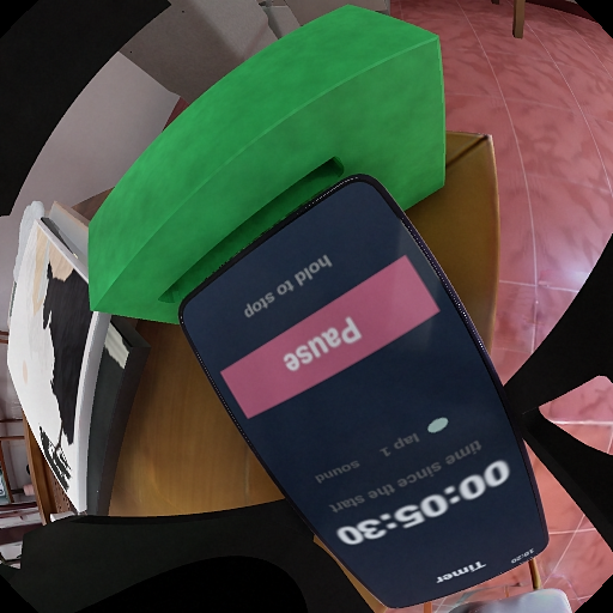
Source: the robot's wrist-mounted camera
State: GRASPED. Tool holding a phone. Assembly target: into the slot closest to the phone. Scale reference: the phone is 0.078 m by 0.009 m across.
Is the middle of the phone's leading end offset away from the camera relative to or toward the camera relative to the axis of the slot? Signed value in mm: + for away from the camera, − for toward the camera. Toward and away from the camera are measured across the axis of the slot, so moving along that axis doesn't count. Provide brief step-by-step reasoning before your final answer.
Leading end at [260, 240], slot at [240, 237]
Gap along the axis ≈ 5.6 mm
Pushed straight in, it lands at [254, 227]
Its miss has a component of 3.3 px toward the camera
Scale that way ≈ 1.9 px/mm
Offset = 3.3 / 1.9 = 1.7 mm
So: -1.7
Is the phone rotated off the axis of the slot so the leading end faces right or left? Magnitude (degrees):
5° left
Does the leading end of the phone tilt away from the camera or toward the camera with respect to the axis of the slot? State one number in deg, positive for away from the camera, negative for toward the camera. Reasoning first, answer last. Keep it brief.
If it were straight, the phone would be seen about 54° from end-on
It's seen about 67° from end-on
Its tail end leans 67 - 54 = 13° away from the camera, so its leading end points toward the camera
So: -13
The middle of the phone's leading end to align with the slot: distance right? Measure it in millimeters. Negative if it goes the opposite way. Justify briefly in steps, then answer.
Leading end at [260, 240], slot at [240, 237]
Gap along the axis ≈ 5.6 mm
Pushed straight in, it lands at [254, 227]
Its miss has a component of 16.7 px right
Scale that way ≈ 3.14 px/mm
Offset = 16.7 / 3.14 = 5.3 mm
So: -5.3
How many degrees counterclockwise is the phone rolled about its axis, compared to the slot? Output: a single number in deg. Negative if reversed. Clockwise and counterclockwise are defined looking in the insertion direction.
-2
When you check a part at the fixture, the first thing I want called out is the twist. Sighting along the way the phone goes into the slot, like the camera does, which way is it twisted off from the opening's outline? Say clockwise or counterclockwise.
clockwise
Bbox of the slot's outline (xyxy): [157, 157, 344, 303]
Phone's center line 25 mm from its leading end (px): [302, 310]
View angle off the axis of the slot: 52°
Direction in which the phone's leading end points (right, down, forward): [-0.51, -0.85, 0.12]
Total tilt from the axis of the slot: 13°
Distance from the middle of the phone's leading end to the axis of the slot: 5.6 mm
